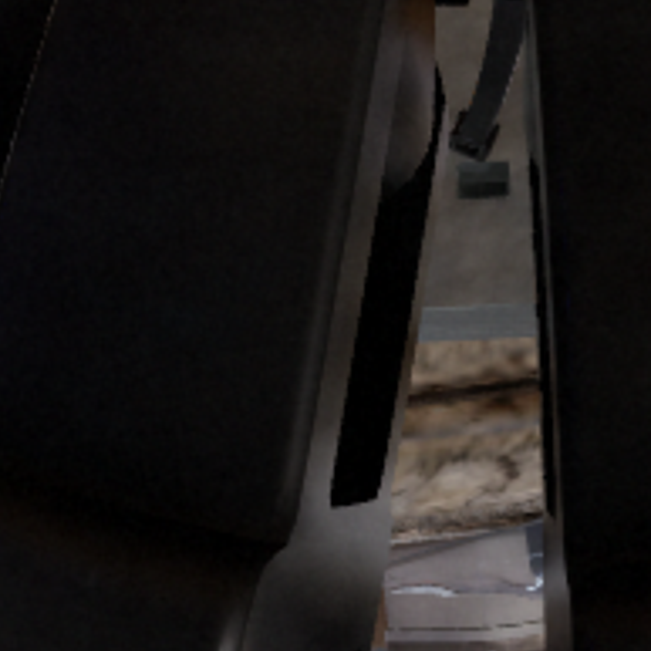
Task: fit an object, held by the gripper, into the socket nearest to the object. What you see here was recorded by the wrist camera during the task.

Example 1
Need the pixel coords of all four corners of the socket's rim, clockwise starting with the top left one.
(455, 163), (508, 160), (511, 196), (456, 199)
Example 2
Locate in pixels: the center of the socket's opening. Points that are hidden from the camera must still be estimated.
(483, 179)
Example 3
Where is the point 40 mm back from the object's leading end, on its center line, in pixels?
(469, 37)
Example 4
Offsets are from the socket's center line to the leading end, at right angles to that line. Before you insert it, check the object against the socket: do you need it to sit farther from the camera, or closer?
Farther
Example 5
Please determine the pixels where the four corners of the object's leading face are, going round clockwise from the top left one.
(458, 124), (497, 139), (485, 165), (445, 150)
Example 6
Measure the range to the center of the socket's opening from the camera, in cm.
20.5 cm
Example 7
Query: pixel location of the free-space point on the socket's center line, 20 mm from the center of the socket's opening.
(483, 141)
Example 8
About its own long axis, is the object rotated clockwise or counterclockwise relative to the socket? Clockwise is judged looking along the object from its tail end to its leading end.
clockwise
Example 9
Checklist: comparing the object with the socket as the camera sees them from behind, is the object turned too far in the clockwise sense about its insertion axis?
Yes
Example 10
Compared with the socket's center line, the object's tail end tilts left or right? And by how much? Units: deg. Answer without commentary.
0°
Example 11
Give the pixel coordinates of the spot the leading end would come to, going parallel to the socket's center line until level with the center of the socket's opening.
(472, 192)
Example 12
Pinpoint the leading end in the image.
(471, 145)
